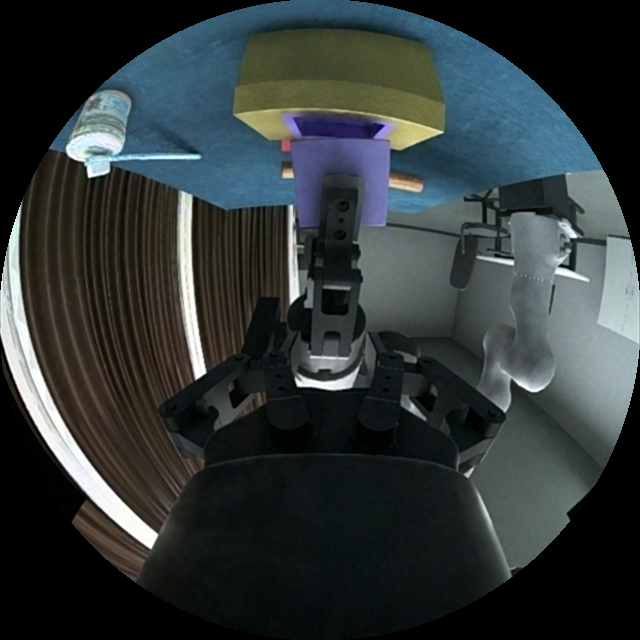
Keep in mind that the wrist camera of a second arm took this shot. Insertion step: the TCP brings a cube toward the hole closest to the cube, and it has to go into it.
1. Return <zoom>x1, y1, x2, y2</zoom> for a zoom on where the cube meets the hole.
<zoom>260, 20, 520, 280</zoom>
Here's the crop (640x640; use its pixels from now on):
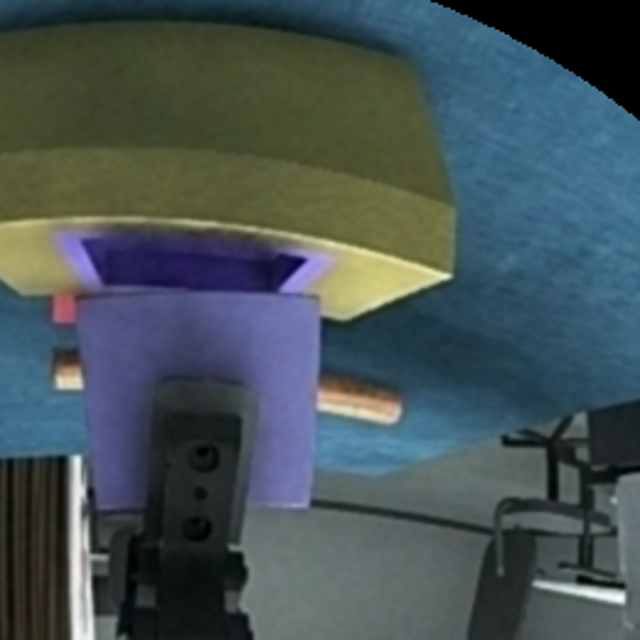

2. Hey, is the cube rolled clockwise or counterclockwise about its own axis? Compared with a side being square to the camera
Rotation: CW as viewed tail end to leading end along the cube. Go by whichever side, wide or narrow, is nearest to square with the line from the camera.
Clockwise

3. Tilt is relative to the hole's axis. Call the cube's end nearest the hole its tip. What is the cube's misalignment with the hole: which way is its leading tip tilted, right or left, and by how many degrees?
Left, 6.0 degrees

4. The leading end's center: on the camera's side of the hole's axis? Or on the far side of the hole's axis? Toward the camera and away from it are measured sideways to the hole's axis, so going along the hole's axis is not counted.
Camera's side

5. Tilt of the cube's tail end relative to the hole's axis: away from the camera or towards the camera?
Away

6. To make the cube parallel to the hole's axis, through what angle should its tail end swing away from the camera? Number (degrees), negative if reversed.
-12.1
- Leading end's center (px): (192, 292)
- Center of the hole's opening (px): (190, 269)
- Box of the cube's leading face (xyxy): [72, 295, 322, 298]
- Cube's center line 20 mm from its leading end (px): (195, 366)
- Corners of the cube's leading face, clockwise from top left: (72, 298), (277, 295), (322, 295), (99, 298)
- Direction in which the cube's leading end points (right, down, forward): [-0.06, -0.70, -0.71]
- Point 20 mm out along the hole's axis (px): (185, 336)
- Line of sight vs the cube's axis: 89.0°
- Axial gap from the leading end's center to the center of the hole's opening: 10.0 mm
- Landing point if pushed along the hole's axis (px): (195, 256)
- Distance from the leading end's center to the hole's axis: 13.6 mm
